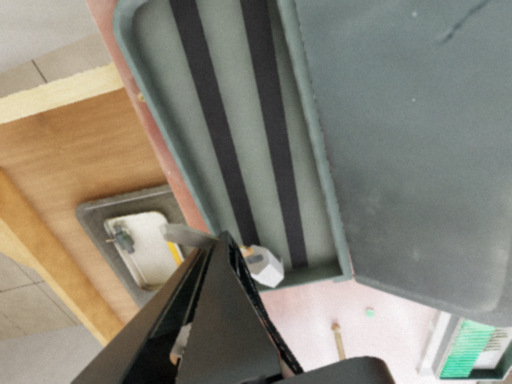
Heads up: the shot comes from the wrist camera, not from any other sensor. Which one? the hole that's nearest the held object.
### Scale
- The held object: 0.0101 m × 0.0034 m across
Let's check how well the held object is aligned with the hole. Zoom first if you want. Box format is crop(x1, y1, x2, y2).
crop(190, 200, 290, 300)
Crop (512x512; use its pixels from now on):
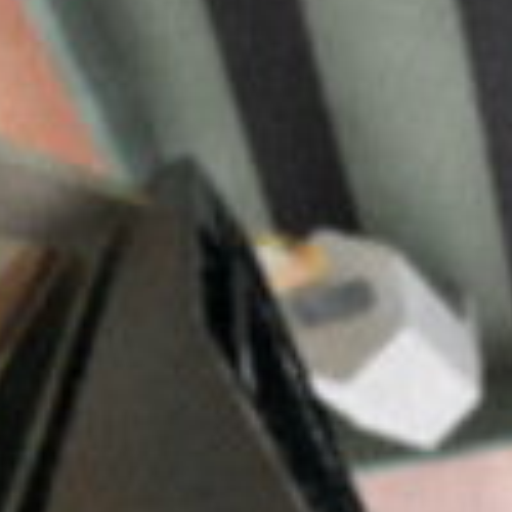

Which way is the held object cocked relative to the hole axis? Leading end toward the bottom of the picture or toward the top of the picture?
Up

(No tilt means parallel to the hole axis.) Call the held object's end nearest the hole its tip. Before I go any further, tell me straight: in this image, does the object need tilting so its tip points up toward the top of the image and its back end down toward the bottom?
No

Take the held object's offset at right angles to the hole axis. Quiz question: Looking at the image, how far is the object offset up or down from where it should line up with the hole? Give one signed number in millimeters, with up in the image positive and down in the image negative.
+3.8 mm

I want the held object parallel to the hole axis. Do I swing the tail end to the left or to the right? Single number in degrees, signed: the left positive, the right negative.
3

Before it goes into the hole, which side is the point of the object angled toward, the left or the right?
It's angled toward the left.

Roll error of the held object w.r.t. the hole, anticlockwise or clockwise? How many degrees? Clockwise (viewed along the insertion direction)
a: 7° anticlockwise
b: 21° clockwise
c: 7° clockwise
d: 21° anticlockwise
a

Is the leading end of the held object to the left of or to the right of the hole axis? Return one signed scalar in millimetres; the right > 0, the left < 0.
-5.0

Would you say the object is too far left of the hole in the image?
Yes

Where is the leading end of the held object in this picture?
[288, 274]

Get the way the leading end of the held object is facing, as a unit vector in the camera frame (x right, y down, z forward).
[0.26, 0.30, 0.92]

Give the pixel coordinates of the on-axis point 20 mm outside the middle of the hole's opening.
[270, 250]

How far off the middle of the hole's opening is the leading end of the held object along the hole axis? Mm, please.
1.3 mm

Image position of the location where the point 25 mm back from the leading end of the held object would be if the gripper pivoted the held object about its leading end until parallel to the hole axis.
[204, 201]

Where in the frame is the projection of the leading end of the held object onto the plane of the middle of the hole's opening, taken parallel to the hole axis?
[292, 277]

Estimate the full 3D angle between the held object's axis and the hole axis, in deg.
13
